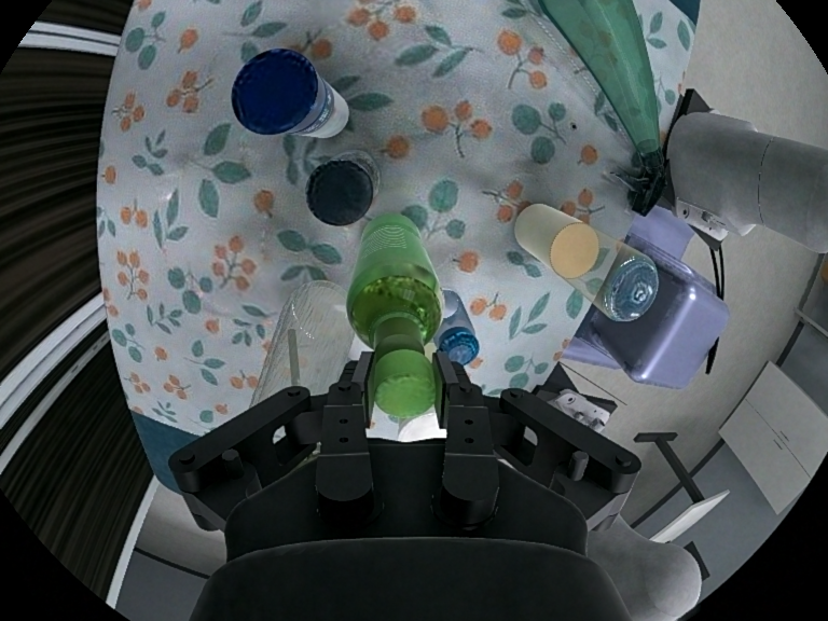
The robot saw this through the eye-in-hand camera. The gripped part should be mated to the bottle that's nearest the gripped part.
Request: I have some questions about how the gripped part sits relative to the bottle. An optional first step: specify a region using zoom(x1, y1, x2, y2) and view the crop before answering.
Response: zoom(320, 310, 440, 430)
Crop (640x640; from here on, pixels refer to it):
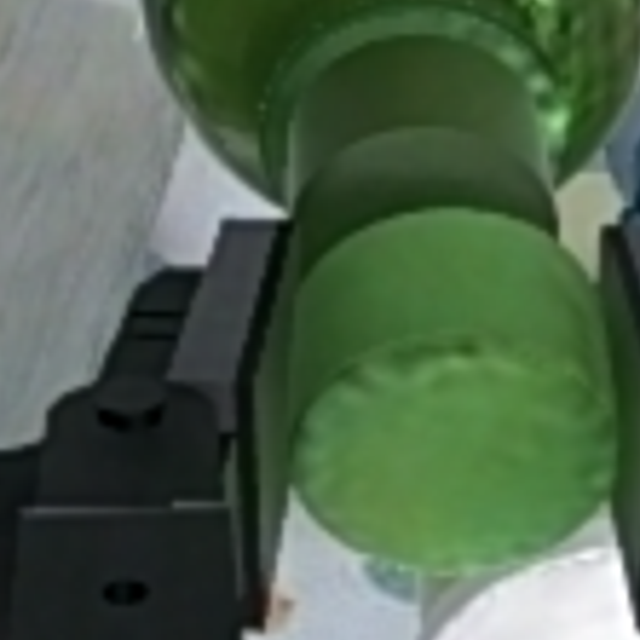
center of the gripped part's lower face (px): x=447, y=333
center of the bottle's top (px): x=423, y=242
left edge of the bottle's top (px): x=284, y=253
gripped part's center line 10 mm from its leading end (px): x=451, y=406
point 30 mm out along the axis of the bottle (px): x=439, y=461
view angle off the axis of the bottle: 37°
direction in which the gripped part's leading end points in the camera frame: [-0.06, -0.50, 0.87]
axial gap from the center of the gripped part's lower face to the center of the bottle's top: 8.0 mm
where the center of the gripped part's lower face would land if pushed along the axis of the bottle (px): x=442, y=280
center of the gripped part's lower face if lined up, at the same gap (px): x=427, y=295
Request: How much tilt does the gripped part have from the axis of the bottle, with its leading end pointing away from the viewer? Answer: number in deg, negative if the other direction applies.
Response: -1
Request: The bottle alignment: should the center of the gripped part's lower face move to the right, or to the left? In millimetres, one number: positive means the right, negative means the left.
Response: -1.5
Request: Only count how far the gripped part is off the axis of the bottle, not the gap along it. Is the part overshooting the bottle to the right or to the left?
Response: right
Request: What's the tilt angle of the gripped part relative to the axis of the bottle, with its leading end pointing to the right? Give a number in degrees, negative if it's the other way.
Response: 1
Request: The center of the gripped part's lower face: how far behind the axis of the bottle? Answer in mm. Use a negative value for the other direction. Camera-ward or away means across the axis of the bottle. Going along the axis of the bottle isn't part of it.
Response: 4.7
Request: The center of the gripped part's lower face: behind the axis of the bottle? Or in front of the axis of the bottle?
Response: behind
